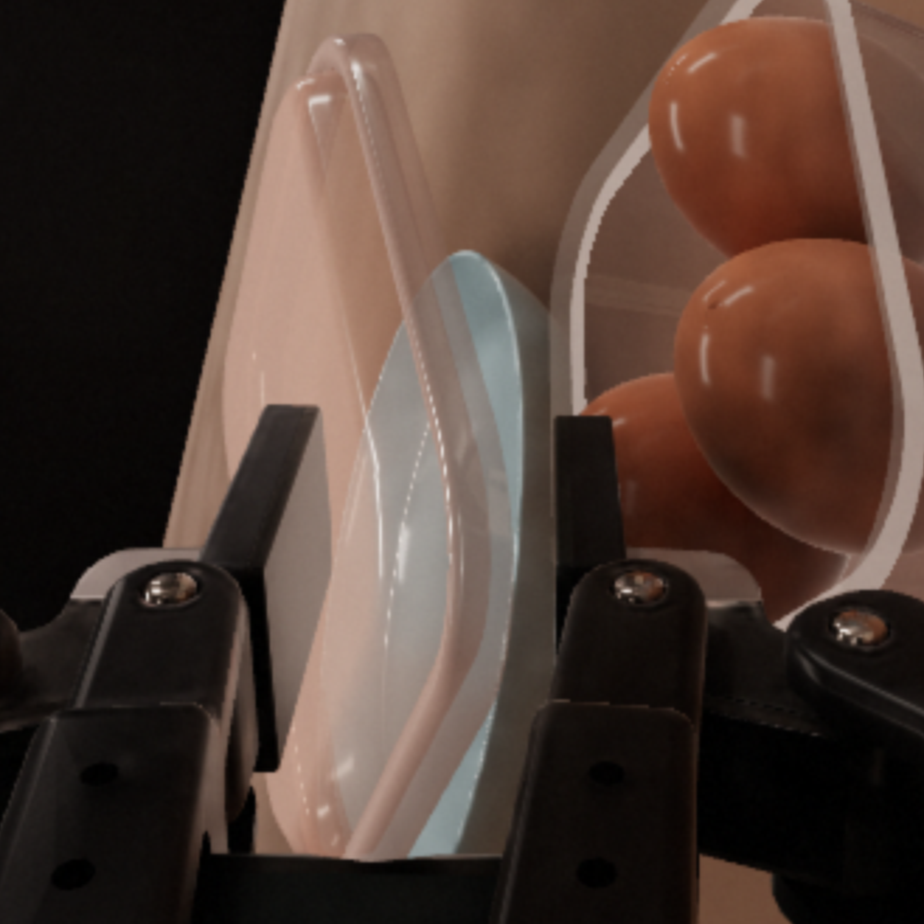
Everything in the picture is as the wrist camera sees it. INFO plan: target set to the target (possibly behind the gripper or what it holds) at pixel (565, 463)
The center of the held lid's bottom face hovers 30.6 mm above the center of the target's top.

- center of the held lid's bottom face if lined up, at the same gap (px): [372, 432]
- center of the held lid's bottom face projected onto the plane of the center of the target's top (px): [553, 482]
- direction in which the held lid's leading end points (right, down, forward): [0.93, 0.02, 0.36]
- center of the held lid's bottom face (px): [362, 453]
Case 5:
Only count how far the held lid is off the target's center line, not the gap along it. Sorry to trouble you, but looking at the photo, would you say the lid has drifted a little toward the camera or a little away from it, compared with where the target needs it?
away
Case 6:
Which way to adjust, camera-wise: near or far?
Near.
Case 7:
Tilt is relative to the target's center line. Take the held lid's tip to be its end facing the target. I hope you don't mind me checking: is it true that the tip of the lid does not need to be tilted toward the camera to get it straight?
No
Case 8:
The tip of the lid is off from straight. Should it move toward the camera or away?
toward
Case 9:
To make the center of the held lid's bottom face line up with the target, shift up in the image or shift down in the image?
up
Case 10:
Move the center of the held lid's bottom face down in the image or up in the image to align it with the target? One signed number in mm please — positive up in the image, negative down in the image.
3
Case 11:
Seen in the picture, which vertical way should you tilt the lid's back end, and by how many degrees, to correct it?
Up, 12°
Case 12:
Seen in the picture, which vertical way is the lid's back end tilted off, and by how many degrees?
Down, 12°
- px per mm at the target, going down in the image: 6.7
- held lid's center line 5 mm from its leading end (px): [329, 455]
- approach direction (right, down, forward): [0.93, 0.21, 0.28]
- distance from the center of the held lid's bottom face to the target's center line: 5 mm
